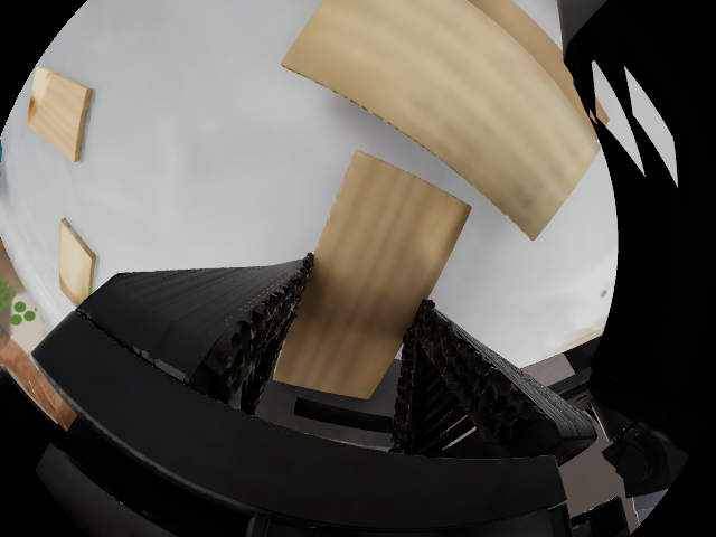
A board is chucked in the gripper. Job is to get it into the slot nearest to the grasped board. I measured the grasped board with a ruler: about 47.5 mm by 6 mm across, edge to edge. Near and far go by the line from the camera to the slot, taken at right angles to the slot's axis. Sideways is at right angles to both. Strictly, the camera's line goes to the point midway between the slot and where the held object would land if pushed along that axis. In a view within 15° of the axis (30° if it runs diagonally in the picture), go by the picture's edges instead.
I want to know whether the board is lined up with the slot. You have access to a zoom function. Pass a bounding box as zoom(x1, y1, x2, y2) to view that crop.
zoom(130, 110, 510, 490)
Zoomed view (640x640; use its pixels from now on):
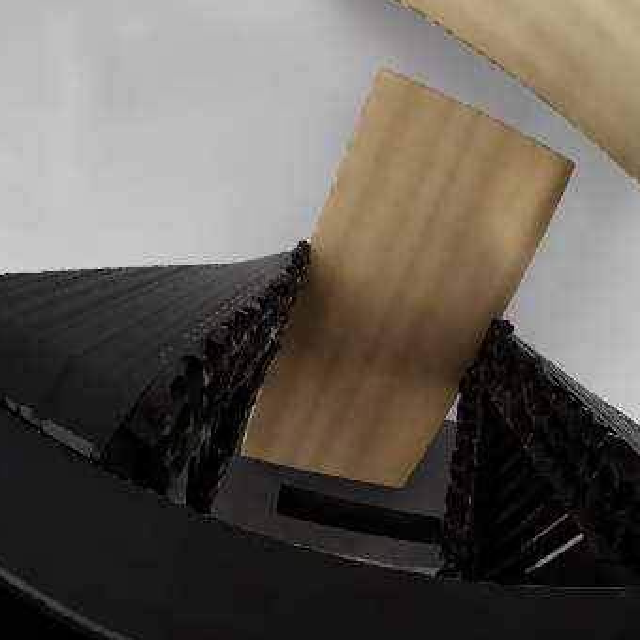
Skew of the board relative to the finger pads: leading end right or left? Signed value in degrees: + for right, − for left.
0
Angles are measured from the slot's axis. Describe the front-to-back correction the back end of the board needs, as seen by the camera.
Leaning toward the camera
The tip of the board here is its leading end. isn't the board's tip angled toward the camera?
yes
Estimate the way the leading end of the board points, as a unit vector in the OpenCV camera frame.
[-0.38, 0.88, 0.28]
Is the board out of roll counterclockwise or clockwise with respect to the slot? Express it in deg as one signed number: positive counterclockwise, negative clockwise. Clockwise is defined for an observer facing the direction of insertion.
5
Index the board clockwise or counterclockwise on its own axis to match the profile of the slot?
Clockwise
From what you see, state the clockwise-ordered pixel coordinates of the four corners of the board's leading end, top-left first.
(242, 440), (399, 474), (402, 488), (239, 455)
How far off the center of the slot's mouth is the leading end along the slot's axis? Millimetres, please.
9 mm
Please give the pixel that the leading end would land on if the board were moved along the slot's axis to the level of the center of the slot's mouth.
(315, 482)
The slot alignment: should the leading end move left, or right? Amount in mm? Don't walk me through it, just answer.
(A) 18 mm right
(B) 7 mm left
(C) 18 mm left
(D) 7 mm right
A
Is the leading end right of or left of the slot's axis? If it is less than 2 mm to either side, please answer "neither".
Left
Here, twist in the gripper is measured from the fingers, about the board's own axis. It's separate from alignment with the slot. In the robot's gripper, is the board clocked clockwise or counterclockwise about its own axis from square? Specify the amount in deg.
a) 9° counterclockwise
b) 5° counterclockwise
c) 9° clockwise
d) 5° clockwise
a
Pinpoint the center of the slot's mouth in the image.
(364, 518)
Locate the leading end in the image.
(324, 467)
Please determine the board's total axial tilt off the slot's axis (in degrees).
13°
